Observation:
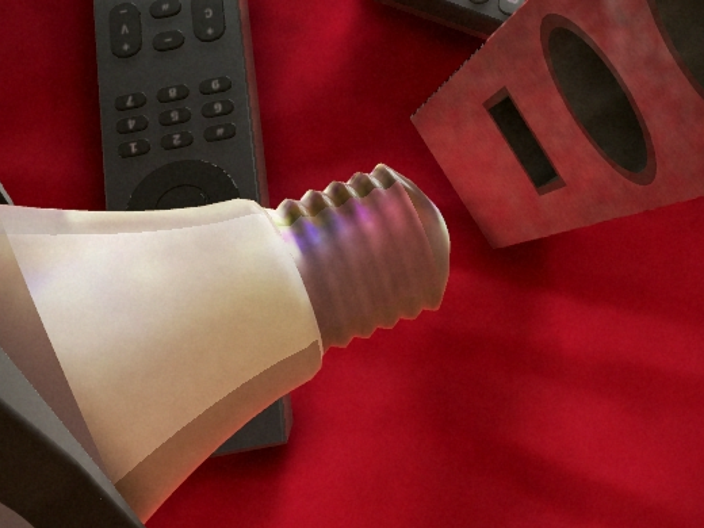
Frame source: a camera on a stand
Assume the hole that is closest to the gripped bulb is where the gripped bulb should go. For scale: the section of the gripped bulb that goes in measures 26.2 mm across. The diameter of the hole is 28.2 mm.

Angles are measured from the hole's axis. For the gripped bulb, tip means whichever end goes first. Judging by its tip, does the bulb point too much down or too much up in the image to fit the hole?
down
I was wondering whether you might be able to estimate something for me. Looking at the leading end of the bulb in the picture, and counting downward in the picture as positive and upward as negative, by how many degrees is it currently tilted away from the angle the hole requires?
+11.4°
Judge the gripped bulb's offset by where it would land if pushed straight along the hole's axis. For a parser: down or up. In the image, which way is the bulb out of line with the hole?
down
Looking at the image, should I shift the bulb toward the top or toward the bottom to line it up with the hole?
Shift it toward the top of the image.
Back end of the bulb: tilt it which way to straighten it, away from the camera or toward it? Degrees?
Away from the camera, 4.5°
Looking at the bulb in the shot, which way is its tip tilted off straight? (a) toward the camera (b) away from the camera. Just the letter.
b
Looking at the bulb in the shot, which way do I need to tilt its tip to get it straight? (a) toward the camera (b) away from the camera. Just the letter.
a
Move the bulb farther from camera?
No
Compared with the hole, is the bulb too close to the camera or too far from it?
Too far
